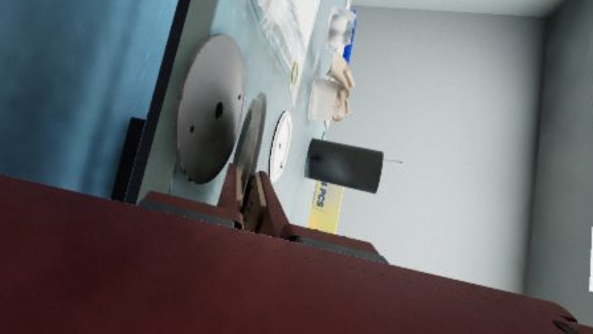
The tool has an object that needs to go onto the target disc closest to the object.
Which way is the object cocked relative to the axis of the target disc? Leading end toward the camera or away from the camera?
toward
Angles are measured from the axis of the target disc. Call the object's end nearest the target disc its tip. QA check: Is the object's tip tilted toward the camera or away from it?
The tip is tilted 23° toward the camera.
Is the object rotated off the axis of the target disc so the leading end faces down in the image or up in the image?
up
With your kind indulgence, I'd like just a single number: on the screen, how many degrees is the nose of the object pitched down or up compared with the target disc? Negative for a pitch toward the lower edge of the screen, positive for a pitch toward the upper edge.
+2°
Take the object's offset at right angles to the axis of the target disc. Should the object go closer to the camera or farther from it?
Farther
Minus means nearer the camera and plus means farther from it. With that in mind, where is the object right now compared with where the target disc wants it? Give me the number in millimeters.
-3.4 mm
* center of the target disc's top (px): [219, 110]
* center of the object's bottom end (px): [235, 167]
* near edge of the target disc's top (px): [182, 95]
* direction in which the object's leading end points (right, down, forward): [-0.96, -0.25, -0.09]
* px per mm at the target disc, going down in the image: 1.6
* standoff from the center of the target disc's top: 19.7 mm
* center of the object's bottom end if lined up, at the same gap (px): [248, 116]
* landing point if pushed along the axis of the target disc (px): [206, 160]
